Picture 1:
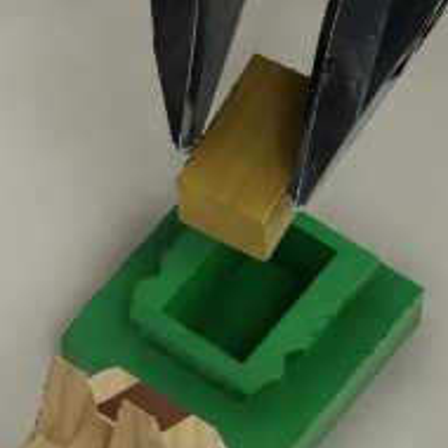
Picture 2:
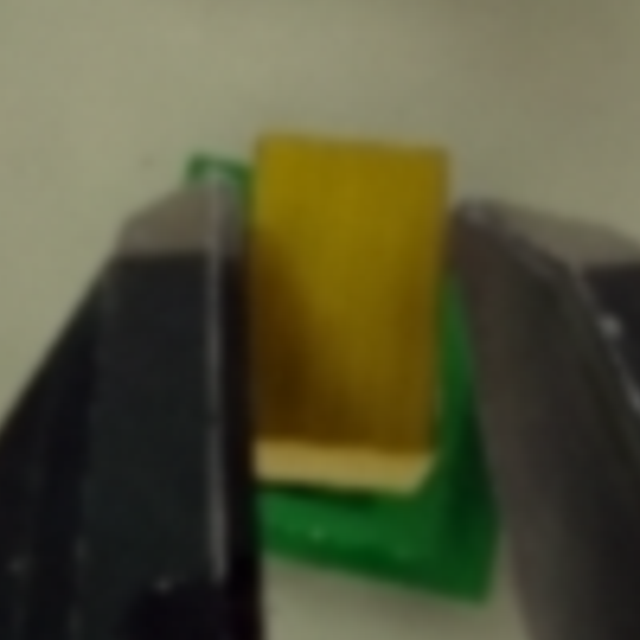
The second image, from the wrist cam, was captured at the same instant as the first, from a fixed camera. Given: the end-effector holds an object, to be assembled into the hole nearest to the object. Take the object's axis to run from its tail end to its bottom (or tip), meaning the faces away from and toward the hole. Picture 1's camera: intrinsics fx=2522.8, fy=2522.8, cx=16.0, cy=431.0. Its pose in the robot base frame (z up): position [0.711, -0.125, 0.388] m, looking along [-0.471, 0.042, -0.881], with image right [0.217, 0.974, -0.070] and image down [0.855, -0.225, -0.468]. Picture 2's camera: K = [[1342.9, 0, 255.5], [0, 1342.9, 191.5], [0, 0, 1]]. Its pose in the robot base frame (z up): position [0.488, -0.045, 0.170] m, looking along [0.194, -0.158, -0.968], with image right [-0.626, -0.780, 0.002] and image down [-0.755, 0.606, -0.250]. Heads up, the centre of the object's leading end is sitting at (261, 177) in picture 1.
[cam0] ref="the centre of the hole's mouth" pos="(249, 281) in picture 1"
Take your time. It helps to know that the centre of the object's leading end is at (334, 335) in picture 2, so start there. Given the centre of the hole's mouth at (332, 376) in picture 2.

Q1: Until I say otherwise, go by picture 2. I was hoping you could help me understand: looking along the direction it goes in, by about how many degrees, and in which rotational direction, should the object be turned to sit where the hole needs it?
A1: 7° clockwise
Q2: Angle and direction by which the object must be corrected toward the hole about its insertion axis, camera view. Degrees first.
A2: 7° clockwise
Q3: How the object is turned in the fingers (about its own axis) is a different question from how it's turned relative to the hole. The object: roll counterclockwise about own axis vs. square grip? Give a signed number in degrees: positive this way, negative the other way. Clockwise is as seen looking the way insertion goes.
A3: -8
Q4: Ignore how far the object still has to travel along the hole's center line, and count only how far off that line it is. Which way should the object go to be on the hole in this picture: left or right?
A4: right
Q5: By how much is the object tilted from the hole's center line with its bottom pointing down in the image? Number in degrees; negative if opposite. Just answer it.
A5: 7
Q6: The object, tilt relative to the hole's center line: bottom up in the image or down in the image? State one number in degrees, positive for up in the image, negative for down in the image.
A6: -7
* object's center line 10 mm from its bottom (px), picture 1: (260, 148)
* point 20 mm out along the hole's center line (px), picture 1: (250, 217)
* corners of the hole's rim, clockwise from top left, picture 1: (255, 200), (339, 251), (242, 365), (158, 310)
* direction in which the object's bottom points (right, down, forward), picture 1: [0.12, 0.35, 0.93]
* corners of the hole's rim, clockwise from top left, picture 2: (281, 241), (433, 274), (385, 519), (227, 482)
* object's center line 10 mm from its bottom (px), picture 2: (340, 301)
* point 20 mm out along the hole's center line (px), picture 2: (344, 352)
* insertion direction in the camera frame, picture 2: [0.00, 0.25, 0.97]
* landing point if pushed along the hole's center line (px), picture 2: (317, 378)
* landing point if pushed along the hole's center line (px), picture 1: (258, 283)
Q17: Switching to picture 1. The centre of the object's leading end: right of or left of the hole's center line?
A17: right
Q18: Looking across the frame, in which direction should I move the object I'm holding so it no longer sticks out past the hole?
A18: To the left.
